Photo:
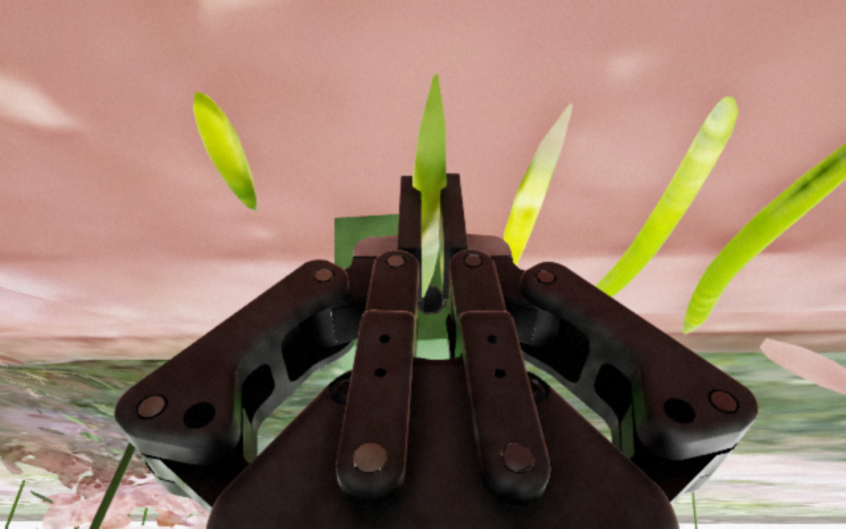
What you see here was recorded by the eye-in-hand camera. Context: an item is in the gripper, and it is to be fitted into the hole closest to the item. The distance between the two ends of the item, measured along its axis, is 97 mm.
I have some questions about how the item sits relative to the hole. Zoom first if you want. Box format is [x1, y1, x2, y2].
[350, 210, 490, 350]
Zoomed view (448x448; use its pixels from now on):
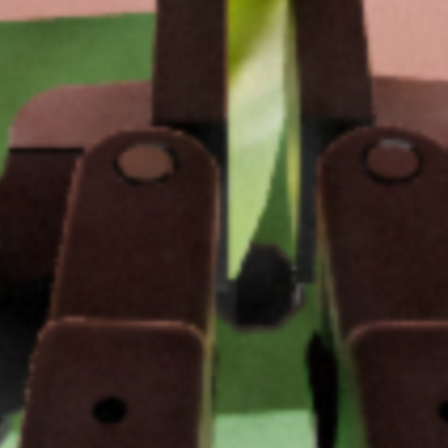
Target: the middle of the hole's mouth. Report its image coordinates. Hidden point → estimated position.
[254, 286]
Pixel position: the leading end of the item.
[230, 276]
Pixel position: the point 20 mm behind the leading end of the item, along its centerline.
[236, 173]
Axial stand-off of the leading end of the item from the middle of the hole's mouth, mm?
1.9 mm
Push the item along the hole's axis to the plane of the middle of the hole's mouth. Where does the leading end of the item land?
[230, 283]
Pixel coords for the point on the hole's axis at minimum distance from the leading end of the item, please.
[254, 280]
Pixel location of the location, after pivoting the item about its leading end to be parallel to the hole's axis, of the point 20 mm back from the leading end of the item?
[231, 203]
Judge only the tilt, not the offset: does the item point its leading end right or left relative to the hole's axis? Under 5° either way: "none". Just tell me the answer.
none
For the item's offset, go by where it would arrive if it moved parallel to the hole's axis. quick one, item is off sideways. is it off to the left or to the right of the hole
to the left
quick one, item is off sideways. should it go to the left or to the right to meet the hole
to the right
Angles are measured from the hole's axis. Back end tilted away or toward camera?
away
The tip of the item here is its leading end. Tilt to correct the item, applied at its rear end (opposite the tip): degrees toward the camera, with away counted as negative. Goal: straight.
12°
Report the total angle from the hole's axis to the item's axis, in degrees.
12°
